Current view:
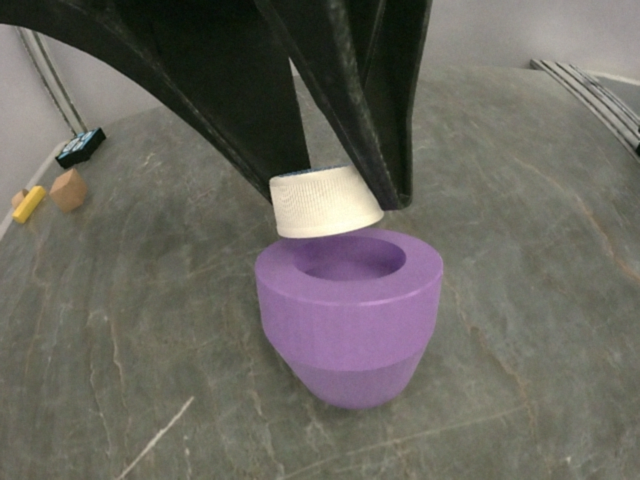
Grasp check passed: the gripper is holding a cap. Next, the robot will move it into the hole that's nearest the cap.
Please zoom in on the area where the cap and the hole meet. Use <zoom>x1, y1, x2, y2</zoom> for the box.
<zoom>210, 60, 480, 330</zoom>
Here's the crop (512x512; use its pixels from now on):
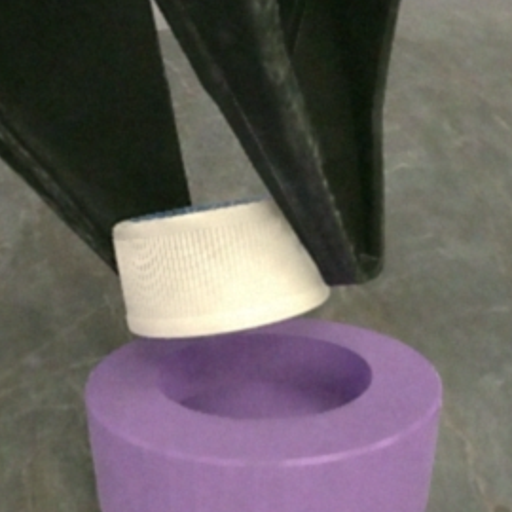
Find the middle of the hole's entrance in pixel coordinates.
(263, 369)
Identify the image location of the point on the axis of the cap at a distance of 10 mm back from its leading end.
(217, 243)
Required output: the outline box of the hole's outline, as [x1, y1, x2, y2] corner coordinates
[154, 333, 372, 419]
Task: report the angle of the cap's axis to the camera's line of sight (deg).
78
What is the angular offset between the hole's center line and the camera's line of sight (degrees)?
67
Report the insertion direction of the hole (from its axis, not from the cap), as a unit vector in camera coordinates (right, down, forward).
[0.04, 0.94, 0.34]
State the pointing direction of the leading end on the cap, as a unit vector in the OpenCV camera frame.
[0.17, 0.95, 0.25]
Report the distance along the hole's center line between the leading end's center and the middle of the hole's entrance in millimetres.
8.9 mm
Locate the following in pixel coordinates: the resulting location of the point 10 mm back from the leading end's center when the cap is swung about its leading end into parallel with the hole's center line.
(226, 242)
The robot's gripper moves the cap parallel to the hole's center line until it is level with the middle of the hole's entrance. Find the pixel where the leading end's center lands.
(230, 362)
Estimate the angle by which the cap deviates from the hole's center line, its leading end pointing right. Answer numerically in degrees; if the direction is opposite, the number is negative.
8
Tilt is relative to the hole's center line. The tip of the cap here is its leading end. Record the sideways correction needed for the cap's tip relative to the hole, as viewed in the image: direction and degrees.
Left, 8°
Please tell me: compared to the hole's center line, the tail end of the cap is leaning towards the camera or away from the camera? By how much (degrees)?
5 deg away
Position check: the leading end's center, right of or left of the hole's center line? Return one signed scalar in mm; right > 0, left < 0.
-5.0
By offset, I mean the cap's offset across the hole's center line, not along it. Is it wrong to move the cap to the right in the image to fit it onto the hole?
No
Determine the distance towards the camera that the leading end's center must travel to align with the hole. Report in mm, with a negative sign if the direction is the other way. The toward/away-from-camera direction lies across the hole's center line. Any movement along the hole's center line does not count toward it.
3.2
